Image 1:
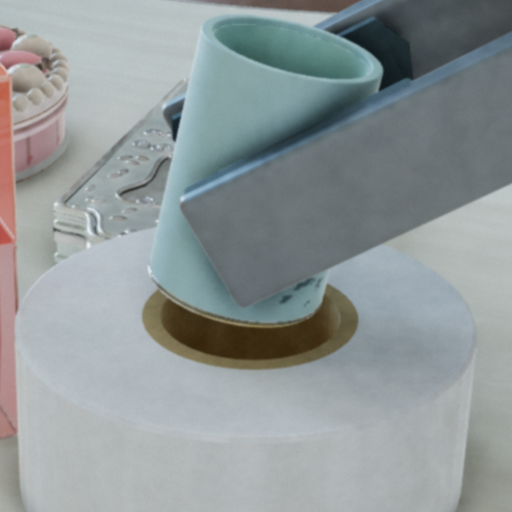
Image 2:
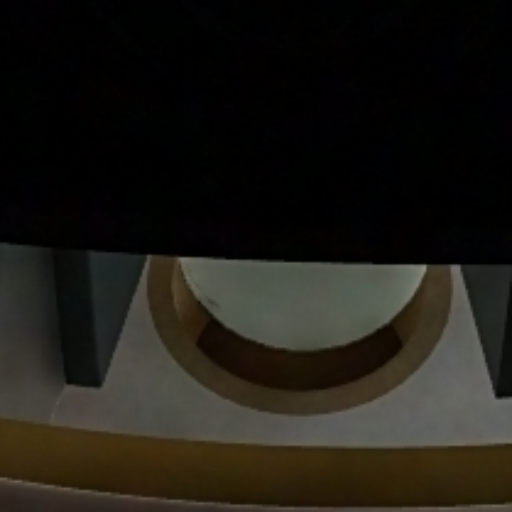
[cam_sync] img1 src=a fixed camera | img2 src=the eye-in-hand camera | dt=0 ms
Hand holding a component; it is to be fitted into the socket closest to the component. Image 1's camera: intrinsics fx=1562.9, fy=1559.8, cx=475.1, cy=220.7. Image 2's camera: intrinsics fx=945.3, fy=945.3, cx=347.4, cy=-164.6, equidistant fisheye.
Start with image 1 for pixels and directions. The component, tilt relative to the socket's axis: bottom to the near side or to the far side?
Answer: near side
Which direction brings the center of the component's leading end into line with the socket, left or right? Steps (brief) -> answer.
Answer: Bottom at (234, 287), socket at (251, 314)
Gap along the axis ≈ 5.8 mm
Pushed straight in, it lands at (233, 314)
Its miss has a component of 17.3 px left
Scale that way ≈ 5.41 px/mm
Offset = 17.3 / 5.41 = 3.2 mm
Answer: right
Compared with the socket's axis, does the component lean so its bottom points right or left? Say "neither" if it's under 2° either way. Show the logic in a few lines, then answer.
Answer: Bottom at (234, 287)
30 mm back along its center line: (270, 139)
If it were straight, that would be at (239, 137)
The difference has a component of 31.4 px right
At about 5.69 px/mm, that's 31.4 / 5.69 = 5.5 mm
Its rear end leans asin(5.5 / 30) = 11° that way, so its bottom points left
Answer: left
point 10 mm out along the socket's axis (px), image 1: (253, 267)
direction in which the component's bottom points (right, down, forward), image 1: [-0.27, 0.89, 0.36]
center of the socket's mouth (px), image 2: (299, 278)
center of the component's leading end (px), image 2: (303, 235)
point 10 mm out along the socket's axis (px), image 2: (299, 238)
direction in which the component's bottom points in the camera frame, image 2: [-0.05, 0.73, 0.69]
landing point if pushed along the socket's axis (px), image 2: (303, 258)
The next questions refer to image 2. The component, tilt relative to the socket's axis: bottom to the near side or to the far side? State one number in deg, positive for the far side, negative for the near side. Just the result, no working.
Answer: 11
